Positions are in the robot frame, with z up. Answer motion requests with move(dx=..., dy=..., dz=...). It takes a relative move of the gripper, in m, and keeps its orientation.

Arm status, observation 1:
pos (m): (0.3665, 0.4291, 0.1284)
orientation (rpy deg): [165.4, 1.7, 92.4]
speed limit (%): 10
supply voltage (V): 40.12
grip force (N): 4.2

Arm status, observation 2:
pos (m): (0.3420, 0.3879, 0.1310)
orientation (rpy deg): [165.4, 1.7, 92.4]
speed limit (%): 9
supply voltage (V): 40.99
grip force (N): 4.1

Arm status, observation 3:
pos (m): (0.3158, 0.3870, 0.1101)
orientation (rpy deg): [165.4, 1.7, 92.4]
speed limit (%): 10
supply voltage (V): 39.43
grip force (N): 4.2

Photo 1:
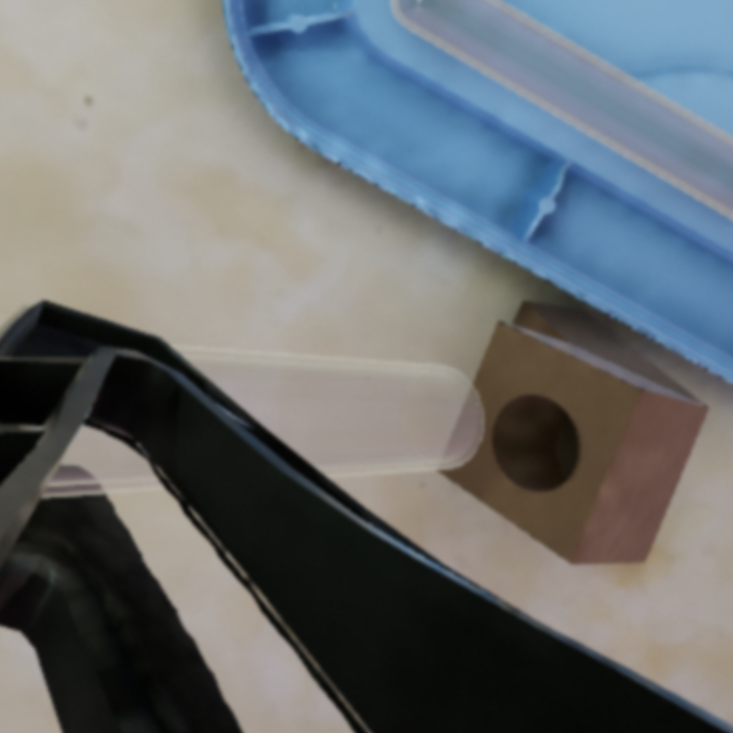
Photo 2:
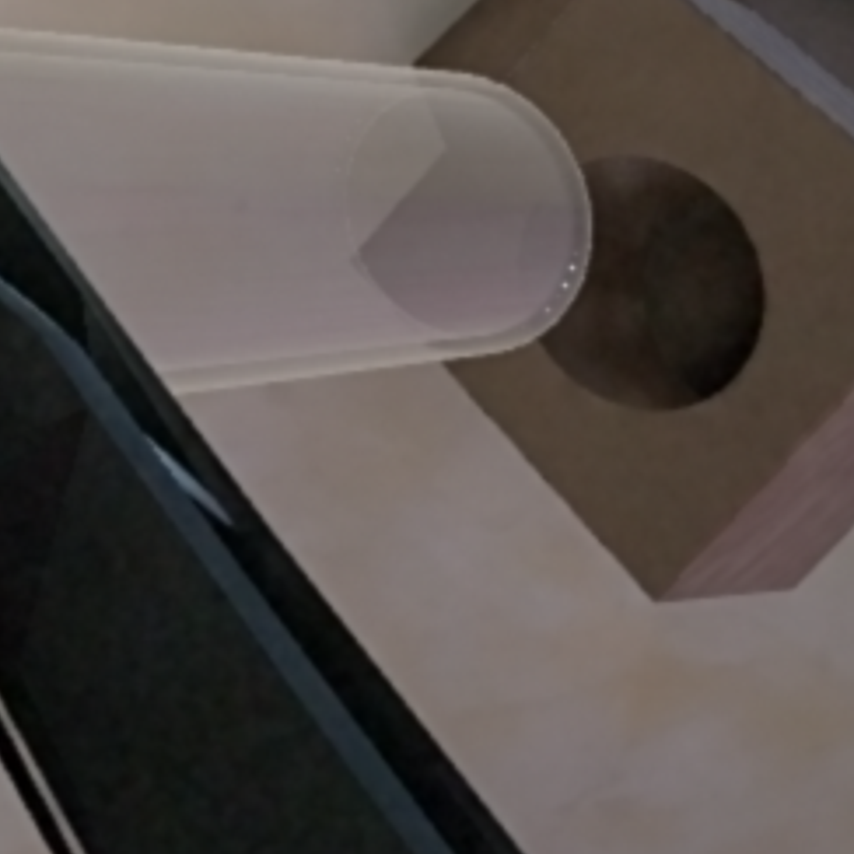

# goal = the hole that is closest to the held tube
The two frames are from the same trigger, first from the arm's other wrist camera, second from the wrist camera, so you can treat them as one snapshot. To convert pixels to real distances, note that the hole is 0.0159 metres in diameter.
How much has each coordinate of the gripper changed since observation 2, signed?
(-0.0262, -0.0009, -0.0209)

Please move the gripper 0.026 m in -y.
move(dx=0.0000, dy=-0.0260, dz=0.0000)
